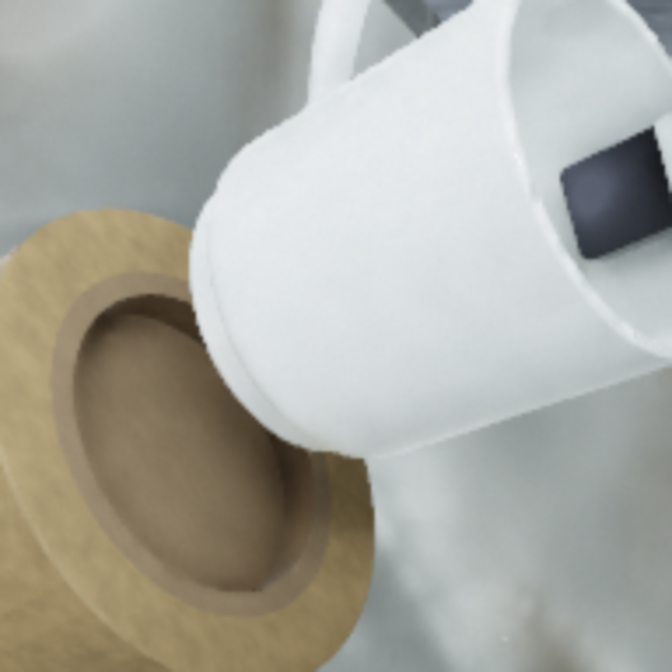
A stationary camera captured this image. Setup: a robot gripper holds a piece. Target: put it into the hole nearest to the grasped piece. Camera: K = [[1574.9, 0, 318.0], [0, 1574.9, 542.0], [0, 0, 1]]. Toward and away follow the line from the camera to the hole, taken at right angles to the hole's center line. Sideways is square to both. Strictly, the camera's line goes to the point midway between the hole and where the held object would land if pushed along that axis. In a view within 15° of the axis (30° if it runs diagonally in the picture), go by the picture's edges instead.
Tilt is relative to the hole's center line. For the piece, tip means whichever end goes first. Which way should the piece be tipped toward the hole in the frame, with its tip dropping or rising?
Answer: dropping
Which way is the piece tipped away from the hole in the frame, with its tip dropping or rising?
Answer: rising
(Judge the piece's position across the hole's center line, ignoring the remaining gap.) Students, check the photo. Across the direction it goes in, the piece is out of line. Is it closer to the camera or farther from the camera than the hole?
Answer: Farther
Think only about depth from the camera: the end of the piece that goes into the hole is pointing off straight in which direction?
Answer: Away from the camera
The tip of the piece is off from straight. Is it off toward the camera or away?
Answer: away
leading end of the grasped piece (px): [293, 315]
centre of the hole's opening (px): [201, 440]
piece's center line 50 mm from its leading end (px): [464, 235]
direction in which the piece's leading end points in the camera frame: [-0.72, 0.24, 0.65]
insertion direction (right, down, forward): [-0.71, 0.34, 0.62]
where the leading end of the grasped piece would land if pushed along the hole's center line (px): [198, 373]
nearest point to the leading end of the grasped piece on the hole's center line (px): [298, 385]
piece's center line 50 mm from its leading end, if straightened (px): [461, 212]
